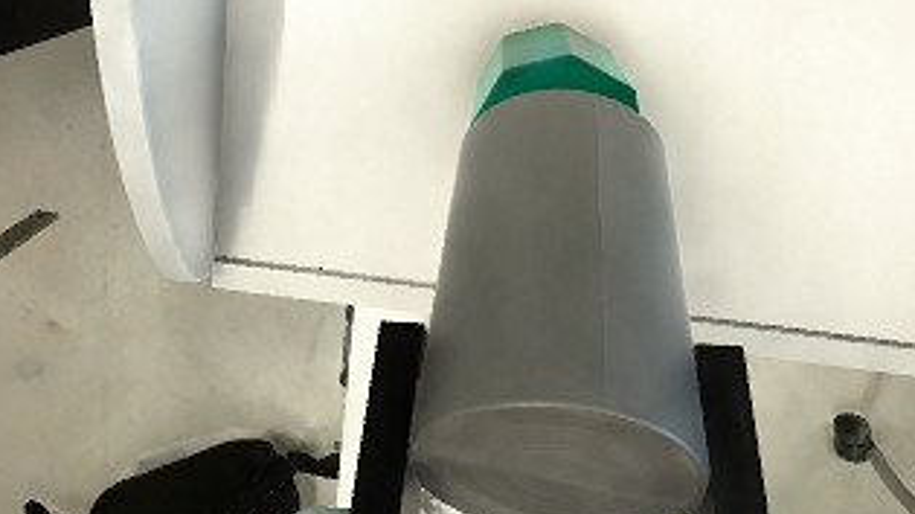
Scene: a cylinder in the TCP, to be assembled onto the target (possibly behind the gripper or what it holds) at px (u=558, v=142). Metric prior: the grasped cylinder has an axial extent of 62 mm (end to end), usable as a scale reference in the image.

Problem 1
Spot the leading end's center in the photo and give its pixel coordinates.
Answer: [561, 164]

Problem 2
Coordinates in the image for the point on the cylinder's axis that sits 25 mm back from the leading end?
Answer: [559, 264]

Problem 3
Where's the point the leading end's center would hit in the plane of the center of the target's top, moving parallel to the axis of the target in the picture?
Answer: [557, 142]

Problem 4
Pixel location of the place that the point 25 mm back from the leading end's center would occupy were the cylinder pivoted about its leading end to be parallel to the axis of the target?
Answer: [572, 216]

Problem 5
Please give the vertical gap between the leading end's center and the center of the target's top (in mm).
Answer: 13.0

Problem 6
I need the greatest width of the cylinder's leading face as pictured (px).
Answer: 208

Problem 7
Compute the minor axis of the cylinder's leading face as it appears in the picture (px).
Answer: 143

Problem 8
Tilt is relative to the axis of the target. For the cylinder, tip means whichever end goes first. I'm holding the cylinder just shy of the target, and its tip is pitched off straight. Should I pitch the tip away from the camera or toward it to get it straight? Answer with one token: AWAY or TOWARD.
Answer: AWAY

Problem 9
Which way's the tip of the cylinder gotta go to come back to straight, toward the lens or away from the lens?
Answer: Away
